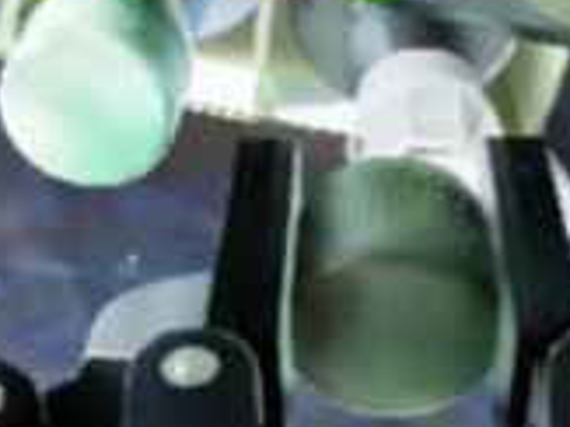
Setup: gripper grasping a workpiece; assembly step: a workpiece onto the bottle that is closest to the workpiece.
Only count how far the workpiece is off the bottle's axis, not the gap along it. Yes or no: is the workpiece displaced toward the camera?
Yes
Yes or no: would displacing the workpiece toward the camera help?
No
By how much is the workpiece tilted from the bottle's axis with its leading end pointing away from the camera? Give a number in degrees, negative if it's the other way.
4
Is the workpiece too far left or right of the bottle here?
left
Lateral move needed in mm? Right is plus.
5.5 mm
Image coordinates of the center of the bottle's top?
[429, 195]
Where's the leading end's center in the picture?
[391, 240]
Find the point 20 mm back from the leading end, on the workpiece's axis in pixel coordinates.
[394, 340]
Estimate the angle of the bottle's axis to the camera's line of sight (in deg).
36°
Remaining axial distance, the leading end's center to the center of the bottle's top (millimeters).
17.0 mm
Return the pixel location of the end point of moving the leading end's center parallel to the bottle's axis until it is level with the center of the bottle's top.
[388, 165]
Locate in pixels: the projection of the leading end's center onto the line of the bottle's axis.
[437, 272]
